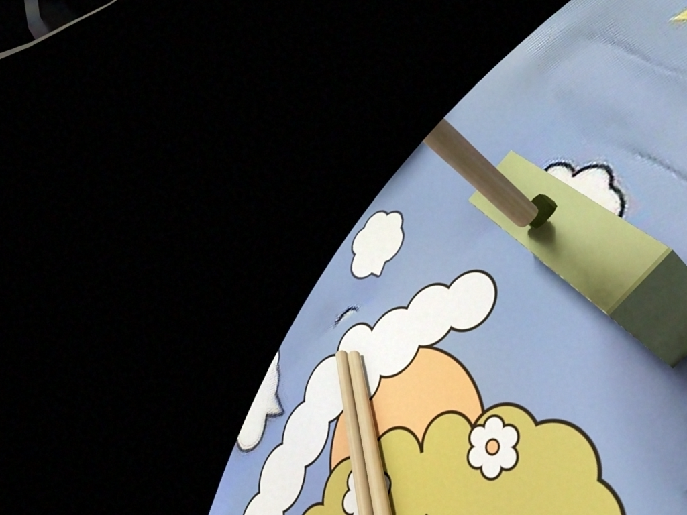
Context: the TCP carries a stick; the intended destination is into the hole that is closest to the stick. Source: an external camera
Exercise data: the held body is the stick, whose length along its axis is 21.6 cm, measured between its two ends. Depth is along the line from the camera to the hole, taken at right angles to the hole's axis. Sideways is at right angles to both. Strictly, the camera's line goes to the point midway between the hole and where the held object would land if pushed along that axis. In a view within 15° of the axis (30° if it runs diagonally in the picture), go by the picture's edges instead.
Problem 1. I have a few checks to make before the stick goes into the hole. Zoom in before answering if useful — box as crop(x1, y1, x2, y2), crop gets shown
crop(440, 130, 600, 290)
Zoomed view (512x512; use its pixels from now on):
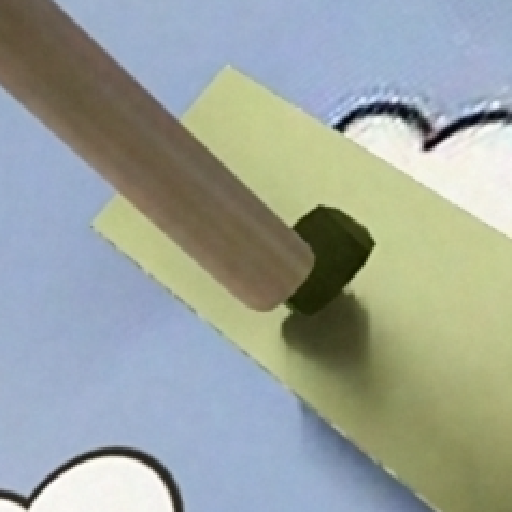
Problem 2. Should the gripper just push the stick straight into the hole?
No. Tilt the stick's rear end 3.5° towards the camera, pivoting on its lower end. Shift the stick 3 mm up in the image and 4 mm away from the camera. Then slide it straight in.
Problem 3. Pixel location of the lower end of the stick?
(276, 276)
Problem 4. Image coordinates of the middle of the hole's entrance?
(315, 259)
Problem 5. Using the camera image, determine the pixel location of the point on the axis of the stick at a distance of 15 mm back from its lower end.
(163, 171)
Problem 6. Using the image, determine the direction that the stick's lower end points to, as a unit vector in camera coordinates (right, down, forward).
[0.71, 0.47, 0.53]
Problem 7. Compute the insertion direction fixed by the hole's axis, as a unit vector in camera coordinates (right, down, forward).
[0.70, 0.42, 0.57]
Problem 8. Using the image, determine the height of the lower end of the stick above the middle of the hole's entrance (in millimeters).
6
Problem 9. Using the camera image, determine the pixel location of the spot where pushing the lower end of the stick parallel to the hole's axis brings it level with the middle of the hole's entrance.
(315, 311)
